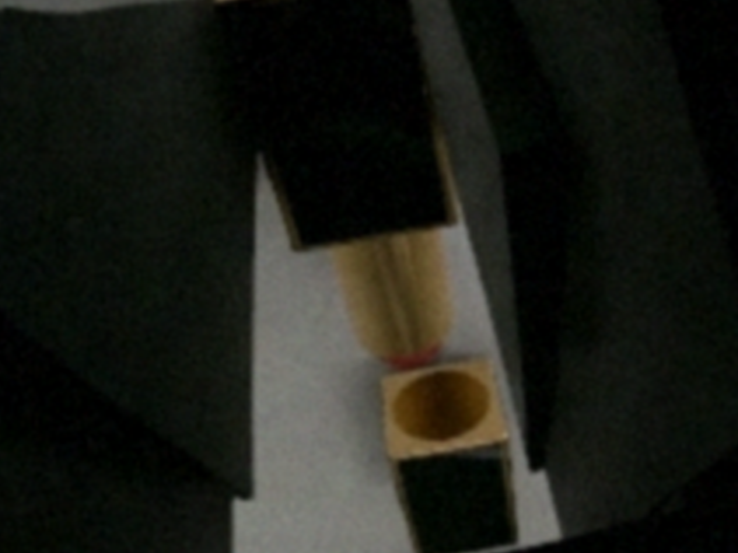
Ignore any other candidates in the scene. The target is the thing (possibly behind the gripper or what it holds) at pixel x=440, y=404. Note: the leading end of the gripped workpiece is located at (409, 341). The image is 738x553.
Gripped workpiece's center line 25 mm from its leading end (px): (381, 226)
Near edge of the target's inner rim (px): (448, 440)
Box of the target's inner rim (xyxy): [391, 370, 490, 441]
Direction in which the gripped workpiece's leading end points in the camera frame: [0.16, 0.77, 0.61]
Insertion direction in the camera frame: [0.16, 0.83, 0.53]
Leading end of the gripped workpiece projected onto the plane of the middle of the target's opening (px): (428, 431)
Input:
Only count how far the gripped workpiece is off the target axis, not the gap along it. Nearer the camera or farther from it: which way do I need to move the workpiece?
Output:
Farther from it.
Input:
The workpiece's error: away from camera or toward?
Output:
Toward the camera.
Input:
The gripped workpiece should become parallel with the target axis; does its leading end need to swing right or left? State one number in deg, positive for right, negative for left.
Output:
-1
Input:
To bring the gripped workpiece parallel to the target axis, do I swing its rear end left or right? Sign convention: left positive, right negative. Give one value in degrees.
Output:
-1
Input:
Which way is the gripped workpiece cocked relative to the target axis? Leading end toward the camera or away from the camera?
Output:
Away
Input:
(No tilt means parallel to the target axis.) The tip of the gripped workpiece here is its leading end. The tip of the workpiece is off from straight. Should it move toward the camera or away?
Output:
toward
